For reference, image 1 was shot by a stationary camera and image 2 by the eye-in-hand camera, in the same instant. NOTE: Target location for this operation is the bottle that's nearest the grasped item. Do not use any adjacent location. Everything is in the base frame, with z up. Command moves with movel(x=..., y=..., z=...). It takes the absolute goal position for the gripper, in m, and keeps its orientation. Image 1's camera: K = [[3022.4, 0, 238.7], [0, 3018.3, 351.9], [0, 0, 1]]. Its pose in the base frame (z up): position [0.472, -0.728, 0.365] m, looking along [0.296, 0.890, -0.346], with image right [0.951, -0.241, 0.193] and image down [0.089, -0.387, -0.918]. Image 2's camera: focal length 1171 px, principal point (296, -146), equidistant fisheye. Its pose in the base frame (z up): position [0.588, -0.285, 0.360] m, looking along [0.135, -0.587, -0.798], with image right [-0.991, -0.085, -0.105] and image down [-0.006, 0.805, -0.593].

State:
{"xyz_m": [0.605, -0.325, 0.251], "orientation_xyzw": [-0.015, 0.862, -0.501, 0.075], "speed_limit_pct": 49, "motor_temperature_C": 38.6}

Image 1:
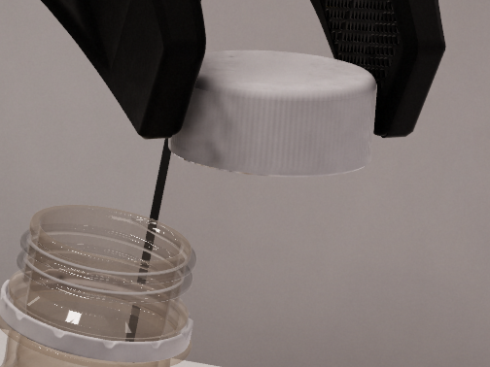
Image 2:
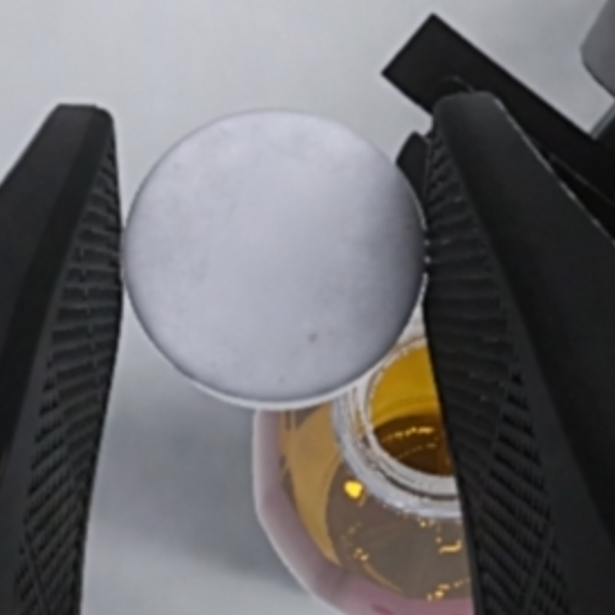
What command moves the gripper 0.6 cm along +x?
movel(x=0.611, y=-0.325, z=0.251)
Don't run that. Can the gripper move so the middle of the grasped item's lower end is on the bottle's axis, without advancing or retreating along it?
movel(x=0.586, y=-0.316, z=0.251)
